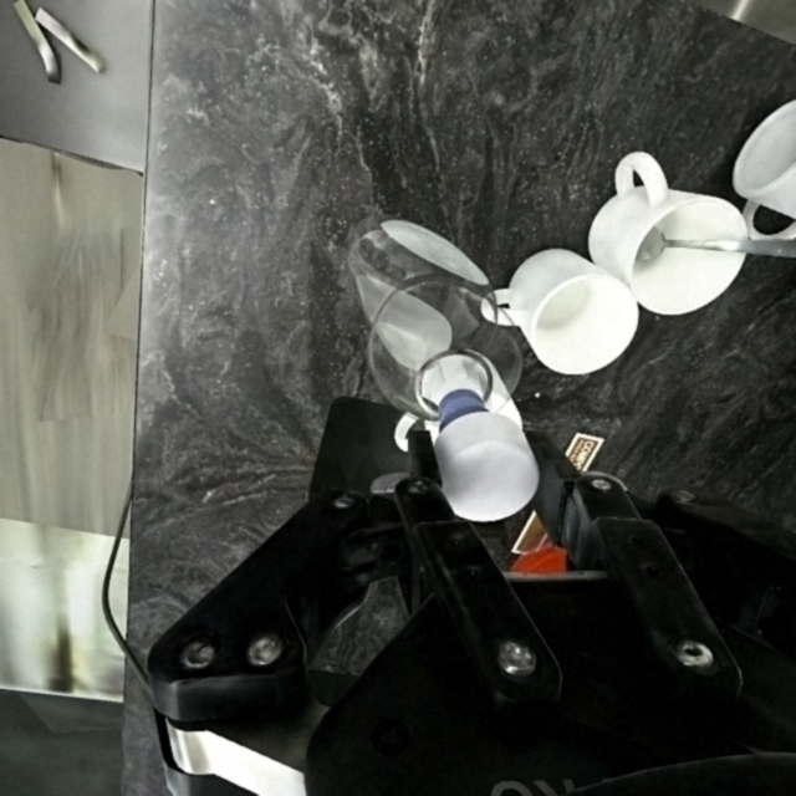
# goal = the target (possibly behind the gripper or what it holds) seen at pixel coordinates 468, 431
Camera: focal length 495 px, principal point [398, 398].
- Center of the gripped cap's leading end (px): [479, 451]
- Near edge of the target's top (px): [460, 407]
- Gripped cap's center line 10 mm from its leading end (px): [485, 470]
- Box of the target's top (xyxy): [439, 406, 497, 455]
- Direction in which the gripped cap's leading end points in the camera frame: [-0.05, -0.49, 0.87]
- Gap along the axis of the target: 8 mm
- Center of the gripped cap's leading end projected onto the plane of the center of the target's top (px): [474, 437]
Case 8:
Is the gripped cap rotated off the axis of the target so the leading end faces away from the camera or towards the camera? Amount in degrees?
0°
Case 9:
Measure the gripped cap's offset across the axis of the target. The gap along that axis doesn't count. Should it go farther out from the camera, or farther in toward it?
Farther in toward the camera, 3 mm.
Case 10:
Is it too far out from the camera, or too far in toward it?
Too far out from the camera, 3 mm.
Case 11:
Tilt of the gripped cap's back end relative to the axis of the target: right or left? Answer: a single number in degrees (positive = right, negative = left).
0
